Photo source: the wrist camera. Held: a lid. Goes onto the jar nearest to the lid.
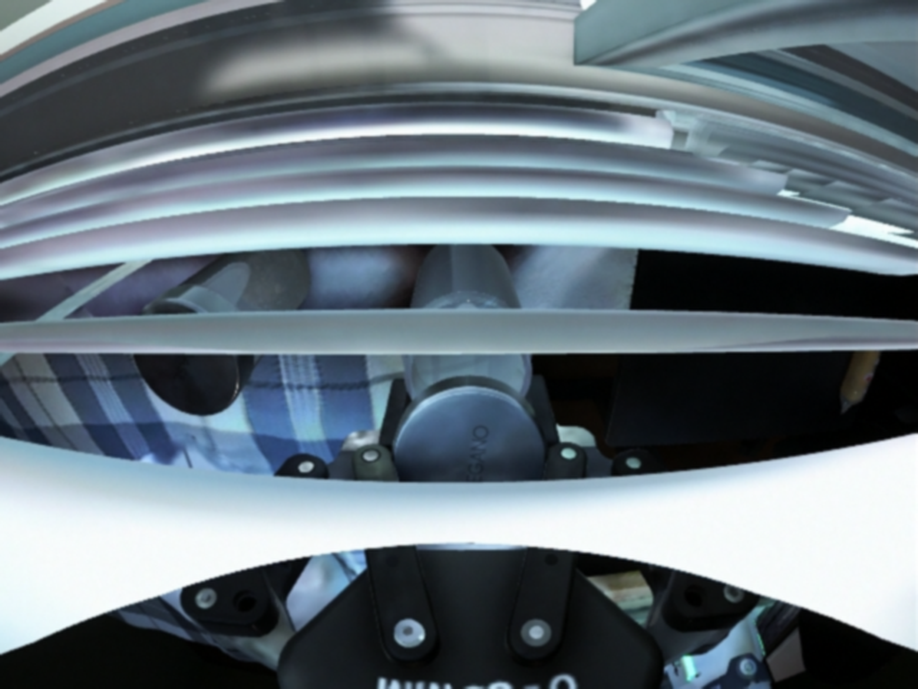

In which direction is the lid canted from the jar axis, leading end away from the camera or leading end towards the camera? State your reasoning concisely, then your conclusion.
Leading end at [469, 443]
10 mm back along its center line: [469, 458]
If it were straight, that would be at [470, 465]
The difference has a component of 6.8 px towards the camera
At about 2.55 px/mm, that's 6.8 / 2.55 = 2.7 mm
Its rear end leans asin(2.7 / 10) = 16° that way, so its leading end points away from the camera
Final answer: Away
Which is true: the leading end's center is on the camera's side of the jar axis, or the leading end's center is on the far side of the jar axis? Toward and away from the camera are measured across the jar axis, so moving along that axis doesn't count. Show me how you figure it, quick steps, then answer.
Leading end at [469, 443], jar at [468, 376]
Gap along the axis ≈ 8.0 mm
Pushed straight on, it lands at [468, 427]
Its miss has a component of 51.6 px away from the camera
Scale that way ≈ 2.65 px/mm
Offset = 51.6 / 2.65 = 19.5 mm
Final answer: Far side
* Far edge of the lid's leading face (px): [471, 504]
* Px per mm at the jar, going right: 3.4
